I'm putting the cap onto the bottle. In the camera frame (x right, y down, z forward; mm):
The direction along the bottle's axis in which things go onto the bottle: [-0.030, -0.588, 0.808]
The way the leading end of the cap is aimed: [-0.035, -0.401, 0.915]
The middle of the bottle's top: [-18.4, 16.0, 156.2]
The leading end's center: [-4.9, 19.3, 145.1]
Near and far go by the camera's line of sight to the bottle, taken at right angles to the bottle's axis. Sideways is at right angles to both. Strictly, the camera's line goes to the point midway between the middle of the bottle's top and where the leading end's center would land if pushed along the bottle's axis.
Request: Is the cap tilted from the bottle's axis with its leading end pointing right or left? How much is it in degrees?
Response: Right, 1°
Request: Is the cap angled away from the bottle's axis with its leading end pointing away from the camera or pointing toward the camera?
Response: Away
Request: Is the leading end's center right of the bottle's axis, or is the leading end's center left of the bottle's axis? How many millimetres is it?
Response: Right, 12.8 mm
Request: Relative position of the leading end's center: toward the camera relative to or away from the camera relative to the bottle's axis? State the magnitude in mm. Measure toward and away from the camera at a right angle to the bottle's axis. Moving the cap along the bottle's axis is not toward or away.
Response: Toward, 4.8 mm
